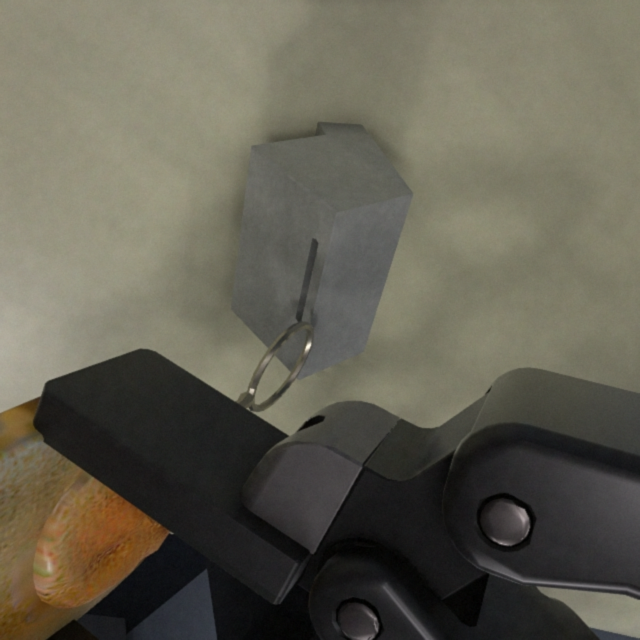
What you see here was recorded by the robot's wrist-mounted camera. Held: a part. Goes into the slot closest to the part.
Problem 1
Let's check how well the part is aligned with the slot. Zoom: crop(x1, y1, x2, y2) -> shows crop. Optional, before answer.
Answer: crop(110, 200, 420, 510)
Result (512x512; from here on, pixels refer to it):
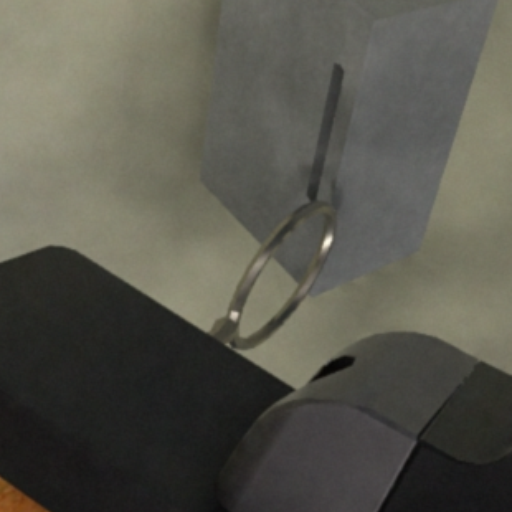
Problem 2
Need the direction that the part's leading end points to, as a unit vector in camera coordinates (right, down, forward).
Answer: [0.45, -0.19, 0.87]
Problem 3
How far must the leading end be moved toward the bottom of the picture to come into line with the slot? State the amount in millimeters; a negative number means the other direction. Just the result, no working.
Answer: -18
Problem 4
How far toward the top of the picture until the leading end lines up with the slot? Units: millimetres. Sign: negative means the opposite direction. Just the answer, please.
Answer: +18
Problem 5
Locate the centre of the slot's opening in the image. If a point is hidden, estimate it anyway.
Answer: [324, 136]
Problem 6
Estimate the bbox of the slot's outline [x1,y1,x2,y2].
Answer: [305, 59, 345, 206]
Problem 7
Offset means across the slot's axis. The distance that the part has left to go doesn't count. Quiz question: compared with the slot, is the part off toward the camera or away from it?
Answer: Away from it
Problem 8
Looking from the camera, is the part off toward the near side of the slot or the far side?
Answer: Far side
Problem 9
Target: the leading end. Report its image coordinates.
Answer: [323, 255]
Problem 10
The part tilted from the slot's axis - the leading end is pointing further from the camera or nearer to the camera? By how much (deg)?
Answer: further, 25 deg
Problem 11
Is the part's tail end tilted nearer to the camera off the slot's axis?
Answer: yes
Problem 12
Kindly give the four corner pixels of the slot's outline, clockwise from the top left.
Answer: [334, 59], [345, 68], [314, 206], [305, 197]
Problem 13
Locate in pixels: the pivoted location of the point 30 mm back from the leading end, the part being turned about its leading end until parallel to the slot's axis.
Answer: [161, 322]
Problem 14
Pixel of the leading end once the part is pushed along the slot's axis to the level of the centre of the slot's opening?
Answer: [336, 250]
